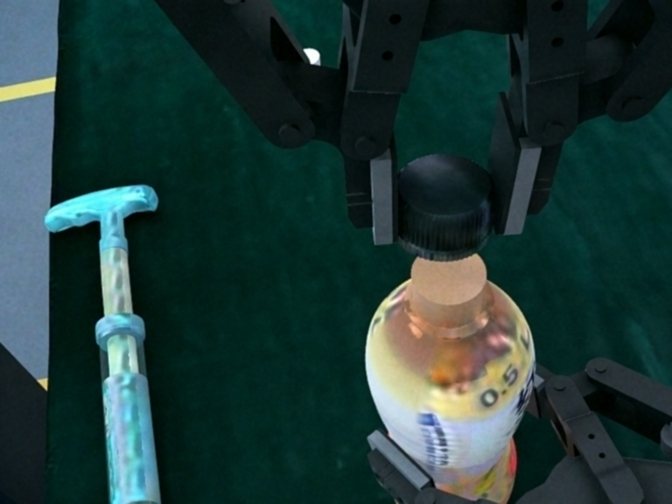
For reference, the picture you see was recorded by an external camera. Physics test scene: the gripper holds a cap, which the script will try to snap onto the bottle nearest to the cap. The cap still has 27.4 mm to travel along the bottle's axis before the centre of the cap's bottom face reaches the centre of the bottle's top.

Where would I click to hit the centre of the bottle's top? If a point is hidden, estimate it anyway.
(448, 273)

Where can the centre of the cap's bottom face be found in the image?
(441, 225)

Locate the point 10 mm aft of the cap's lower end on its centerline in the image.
(443, 201)

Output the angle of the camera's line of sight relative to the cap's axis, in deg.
46

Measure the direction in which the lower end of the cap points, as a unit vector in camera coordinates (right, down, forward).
[0.06, 0.69, 0.72]

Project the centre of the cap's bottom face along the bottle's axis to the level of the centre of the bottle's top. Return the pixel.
(442, 276)

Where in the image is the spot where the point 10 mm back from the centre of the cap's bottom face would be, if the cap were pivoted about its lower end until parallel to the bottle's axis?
(441, 204)

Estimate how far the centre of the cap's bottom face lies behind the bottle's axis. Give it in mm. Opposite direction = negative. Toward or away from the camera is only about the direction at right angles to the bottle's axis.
-1

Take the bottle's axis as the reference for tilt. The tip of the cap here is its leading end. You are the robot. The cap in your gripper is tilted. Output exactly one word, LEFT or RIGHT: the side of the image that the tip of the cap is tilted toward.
LEFT

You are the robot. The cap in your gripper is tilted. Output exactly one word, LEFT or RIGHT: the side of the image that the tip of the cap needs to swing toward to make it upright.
RIGHT

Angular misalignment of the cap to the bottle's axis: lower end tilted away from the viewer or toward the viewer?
toward

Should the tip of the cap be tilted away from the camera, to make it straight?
Yes
